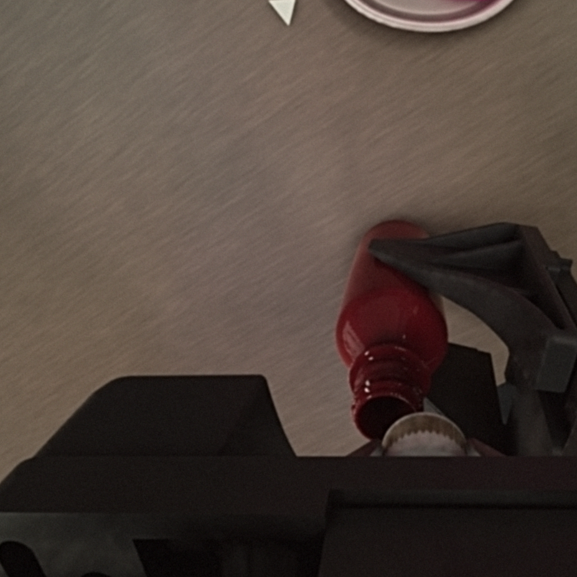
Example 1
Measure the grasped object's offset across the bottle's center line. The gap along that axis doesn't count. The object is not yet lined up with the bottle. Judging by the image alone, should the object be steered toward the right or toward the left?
Toward the left

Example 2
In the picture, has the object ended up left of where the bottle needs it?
No

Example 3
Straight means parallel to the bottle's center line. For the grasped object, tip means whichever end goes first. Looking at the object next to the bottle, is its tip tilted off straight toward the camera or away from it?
Its tip is tilted off away from the camera.

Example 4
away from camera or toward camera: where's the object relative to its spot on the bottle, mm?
away from camera, 7.2 mm

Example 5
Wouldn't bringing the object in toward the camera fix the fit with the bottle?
Yes

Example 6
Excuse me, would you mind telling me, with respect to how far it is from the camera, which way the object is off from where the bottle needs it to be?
Too far from the camera
